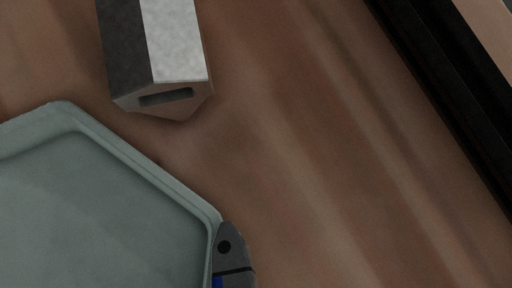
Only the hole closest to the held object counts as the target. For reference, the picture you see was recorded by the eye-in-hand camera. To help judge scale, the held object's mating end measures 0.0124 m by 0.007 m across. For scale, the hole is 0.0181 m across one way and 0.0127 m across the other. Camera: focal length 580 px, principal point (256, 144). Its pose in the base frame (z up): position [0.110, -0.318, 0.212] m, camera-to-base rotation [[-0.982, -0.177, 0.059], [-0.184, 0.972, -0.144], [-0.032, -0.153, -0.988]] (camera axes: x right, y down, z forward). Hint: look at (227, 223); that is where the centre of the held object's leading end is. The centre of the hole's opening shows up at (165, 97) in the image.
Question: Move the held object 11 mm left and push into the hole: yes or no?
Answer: No. Swing the held object's back end 5 deg right and 18 deg to the far side, pivoting on its leading end. Roll it 7 deg clockwise, as seen from its back end. Then make that move, and slide it straight in.
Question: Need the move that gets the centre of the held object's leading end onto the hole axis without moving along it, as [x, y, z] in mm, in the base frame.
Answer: [10.6, 4.3, 1.0]
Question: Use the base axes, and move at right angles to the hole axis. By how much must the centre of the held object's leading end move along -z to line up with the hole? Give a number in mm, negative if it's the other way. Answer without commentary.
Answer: -1
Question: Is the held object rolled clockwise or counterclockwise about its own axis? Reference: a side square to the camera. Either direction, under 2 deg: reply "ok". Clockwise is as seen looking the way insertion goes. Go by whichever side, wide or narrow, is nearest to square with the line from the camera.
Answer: Counterclockwise
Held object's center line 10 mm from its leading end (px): (231, 256)
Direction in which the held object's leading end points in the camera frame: [-0.13, -0.88, 0.46]
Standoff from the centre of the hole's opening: 41 mm
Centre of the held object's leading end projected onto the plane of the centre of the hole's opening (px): (202, 90)
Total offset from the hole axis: 11 mm
